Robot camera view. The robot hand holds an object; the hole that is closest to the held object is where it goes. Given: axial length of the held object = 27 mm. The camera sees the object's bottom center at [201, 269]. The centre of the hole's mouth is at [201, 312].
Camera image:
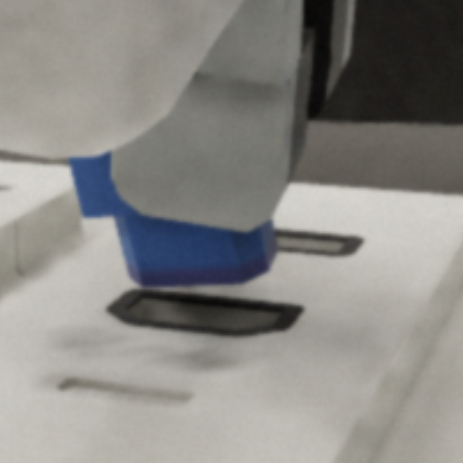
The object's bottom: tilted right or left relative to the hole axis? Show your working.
Bottom at [201, 269]
10 mm back along its center line: [183, 195]
If it were straight, that would be at [201, 188]
The difference has a component of 17.6 px left
At about 8.41 px/mm, that's 17.6 / 8.41 = 2.1 mm
Its tail end leans asin(2.1 / 10) = 12° that way, so its bottom points right
Answer: right
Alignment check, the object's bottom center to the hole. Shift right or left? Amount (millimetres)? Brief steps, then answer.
Bottom at [201, 269], hole at [201, 312]
Gap along the axis ≈ 5.3 mm
Pushed straight in, it lands at [200, 311]
Its miss has a component of 0.6 px left
Scale that way ≈ 8.28 px/mm
Offset = 0.6 / 8.28 = 0.1 mm
Answer: right, 0.1 mm
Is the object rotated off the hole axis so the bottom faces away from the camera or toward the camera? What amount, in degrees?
away, 12 degrees
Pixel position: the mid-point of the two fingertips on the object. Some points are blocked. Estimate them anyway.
[238, 150]
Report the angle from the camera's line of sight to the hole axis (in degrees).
73 degrees
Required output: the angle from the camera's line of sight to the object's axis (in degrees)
62 degrees
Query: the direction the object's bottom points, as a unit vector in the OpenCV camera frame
[0.23, 0.91, 0.34]
